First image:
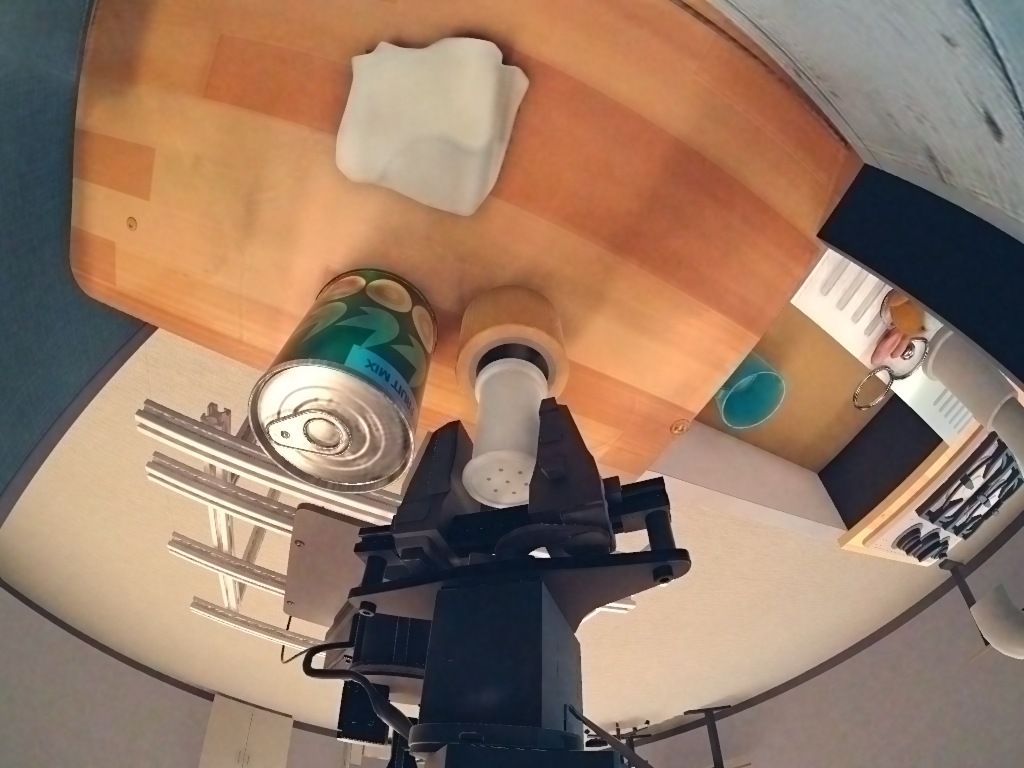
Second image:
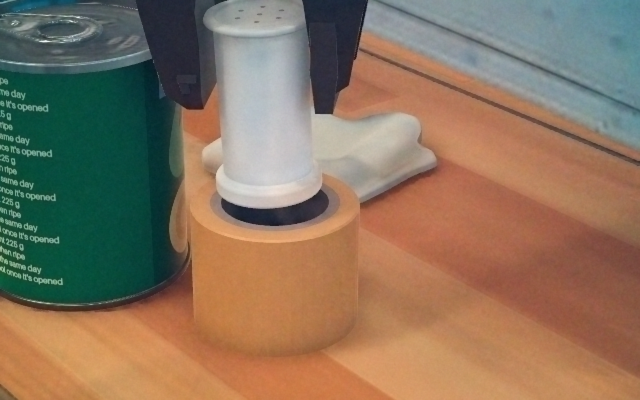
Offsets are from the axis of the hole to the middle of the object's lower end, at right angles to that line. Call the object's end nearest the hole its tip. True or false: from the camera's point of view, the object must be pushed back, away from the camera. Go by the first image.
False
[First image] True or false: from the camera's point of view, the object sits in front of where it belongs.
False
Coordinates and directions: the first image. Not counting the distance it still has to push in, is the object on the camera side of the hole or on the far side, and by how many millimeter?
On the far side, 2.3 mm.
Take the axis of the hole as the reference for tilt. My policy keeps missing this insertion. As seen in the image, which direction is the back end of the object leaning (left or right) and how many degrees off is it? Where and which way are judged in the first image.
Left, 2 degrees
